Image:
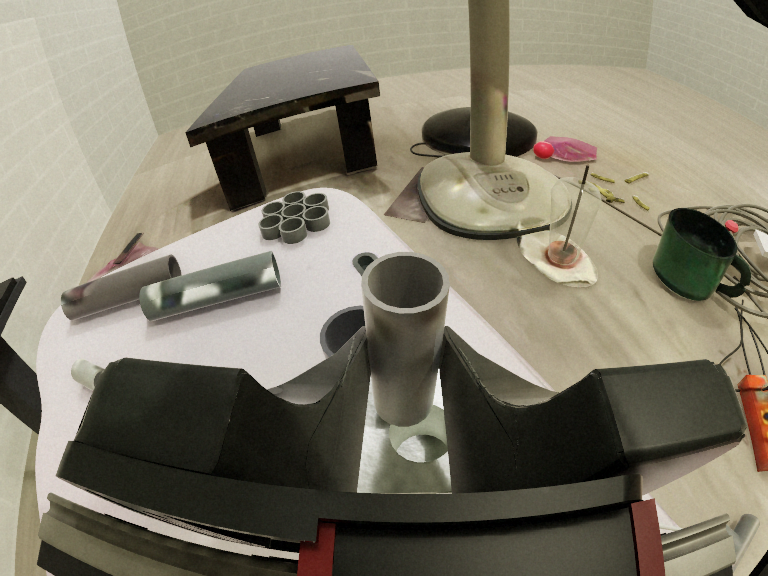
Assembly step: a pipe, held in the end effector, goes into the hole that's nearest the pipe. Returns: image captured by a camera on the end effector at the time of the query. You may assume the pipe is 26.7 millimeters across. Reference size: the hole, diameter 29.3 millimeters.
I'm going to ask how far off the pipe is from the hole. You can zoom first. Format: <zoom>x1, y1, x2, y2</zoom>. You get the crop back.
<zoom>270, 240, 590, 560</zoom>
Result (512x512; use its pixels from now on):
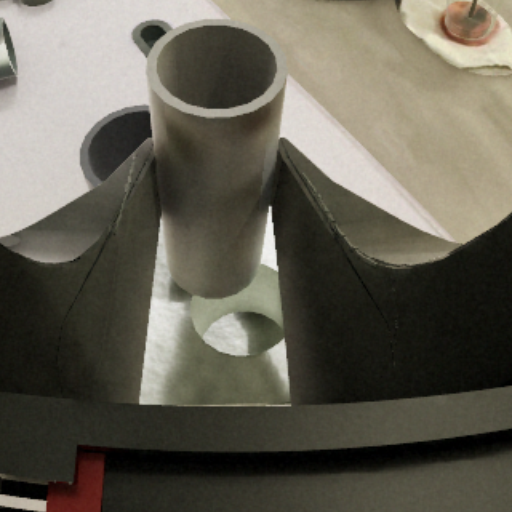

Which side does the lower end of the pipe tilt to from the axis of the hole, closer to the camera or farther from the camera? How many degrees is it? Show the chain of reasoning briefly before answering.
Lower end at [213, 256]
50 mm back along its center line: [215, 148]
If it were straight, that would be at [201, 145]
The difference has a component of 3.6 px closer to the camera
At about 3.5 px/mm, that's 3.6 / 3.5 = 1.0 mm
Its upper end leans asin(1.0 / 50) = 1° that way, so its lower end points farther from the camera
Final answer: Farther, 1°

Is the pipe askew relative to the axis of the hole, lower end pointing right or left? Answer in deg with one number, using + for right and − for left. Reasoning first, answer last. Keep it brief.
Lower end at [213, 256]
50 mm back along its center line: [215, 148]
If it were straight, that would be at [201, 145]
The difference has a component of 13.9 px right
At about 4.54 px/mm, that's 13.9 / 4.54 = 3.1 mm
Its upper end leans asin(3.1 / 50) = 4° that way, so its lower end points left
Final answer: -4

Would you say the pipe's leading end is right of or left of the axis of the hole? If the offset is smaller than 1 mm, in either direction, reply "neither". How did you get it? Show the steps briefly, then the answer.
Lower end at [213, 256], hole at [243, 306]
Gap along the axis ≈ 4.3 mm
Pushed straight in, it lands at [214, 263]
Its miss has a component of 25.9 px left
Scale that way ≈ 3.54 px/mm
Offset = 25.9 / 3.54 = 7.3 mm
Final answer: Left

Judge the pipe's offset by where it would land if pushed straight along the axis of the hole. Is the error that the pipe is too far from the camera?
Yes

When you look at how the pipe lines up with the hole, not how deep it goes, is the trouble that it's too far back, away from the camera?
Yes

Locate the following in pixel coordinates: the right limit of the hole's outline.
[296, 301]

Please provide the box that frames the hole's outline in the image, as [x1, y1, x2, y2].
[190, 261, 296, 355]

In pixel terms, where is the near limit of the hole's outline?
[247, 355]

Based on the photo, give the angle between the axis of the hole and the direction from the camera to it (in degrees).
25°

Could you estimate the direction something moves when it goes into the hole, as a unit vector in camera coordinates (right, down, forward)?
[0.09, 0.71, 0.69]

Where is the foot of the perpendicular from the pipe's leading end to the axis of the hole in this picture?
[243, 300]
